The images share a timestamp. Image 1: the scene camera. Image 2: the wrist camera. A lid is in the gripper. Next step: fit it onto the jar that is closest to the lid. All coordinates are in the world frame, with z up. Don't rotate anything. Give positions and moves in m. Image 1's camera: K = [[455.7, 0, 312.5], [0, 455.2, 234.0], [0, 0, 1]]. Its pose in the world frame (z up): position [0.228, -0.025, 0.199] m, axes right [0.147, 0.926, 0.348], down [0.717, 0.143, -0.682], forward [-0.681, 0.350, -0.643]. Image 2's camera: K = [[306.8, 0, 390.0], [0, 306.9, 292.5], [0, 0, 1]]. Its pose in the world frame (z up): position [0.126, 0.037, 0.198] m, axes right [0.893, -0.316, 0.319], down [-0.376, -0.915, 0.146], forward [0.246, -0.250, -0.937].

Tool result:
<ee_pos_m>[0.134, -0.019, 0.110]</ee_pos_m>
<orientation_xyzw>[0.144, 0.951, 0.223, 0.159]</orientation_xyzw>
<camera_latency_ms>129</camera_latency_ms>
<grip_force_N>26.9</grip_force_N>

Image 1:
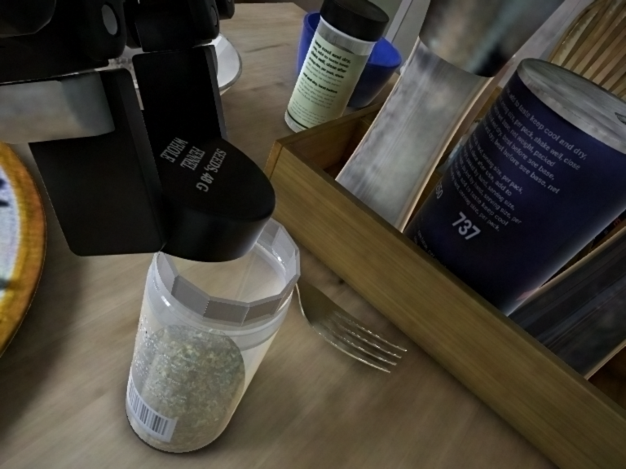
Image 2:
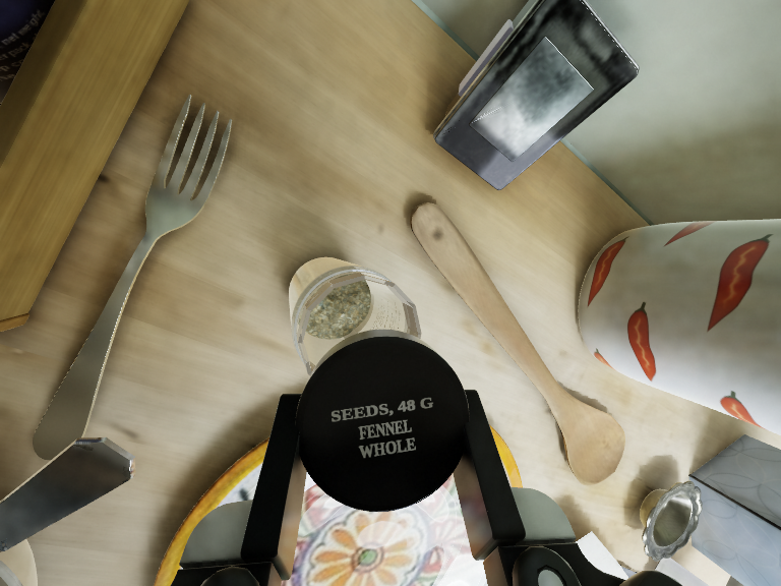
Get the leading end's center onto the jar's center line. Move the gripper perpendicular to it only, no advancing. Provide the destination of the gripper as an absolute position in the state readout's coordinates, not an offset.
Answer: [0.138, -0.001, 0.110]

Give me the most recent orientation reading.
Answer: [0.144, 0.951, 0.223, 0.159]
